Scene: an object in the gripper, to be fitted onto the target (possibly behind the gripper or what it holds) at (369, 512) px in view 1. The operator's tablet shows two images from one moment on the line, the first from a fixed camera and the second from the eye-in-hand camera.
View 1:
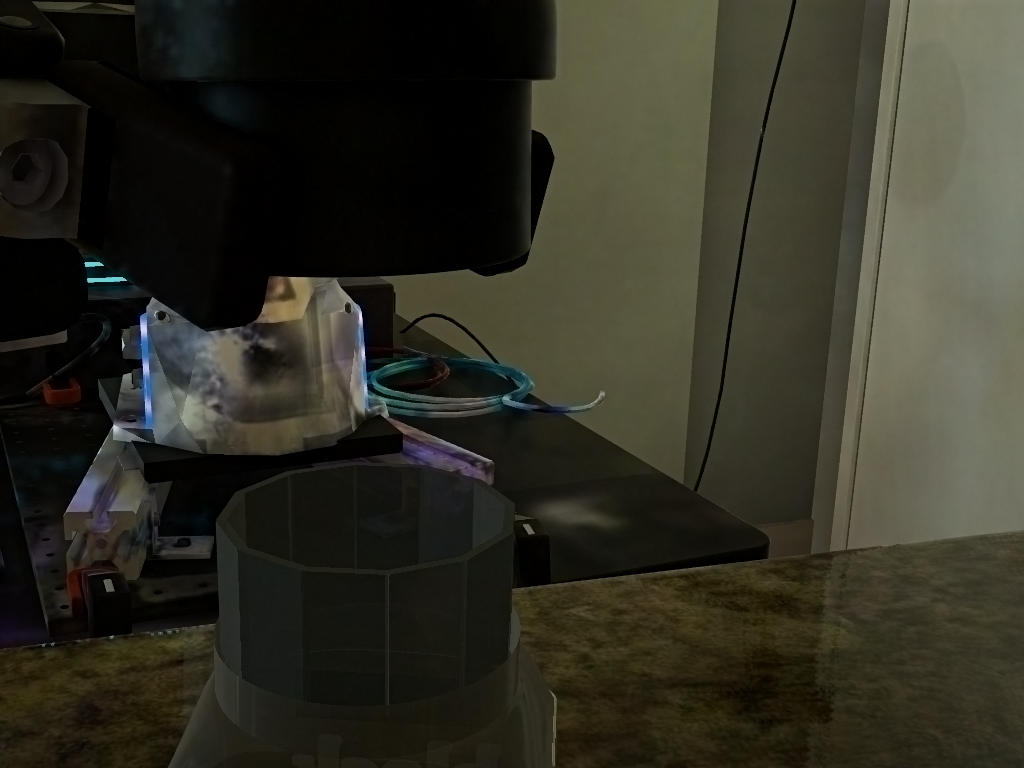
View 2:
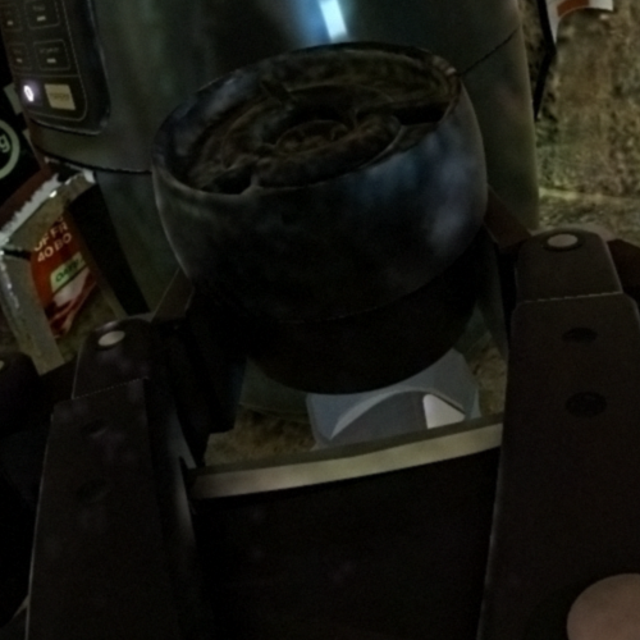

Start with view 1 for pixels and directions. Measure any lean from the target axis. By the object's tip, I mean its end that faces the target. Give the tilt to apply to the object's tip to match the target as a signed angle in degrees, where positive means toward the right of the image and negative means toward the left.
-2°

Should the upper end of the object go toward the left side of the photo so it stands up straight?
No

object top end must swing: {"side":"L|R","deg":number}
{"side":"R","deg":2}

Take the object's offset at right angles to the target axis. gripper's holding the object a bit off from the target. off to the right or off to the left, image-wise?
to the left

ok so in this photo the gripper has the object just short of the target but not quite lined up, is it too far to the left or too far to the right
too far to the left

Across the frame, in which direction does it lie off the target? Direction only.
left

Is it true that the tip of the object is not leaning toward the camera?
No

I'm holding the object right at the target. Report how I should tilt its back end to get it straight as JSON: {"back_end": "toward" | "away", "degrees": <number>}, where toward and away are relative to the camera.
{"back_end": "toward", "degrees": 3}

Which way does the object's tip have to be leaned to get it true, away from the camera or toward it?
Away

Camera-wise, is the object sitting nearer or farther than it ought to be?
farther

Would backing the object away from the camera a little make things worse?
Yes

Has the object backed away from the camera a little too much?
Yes
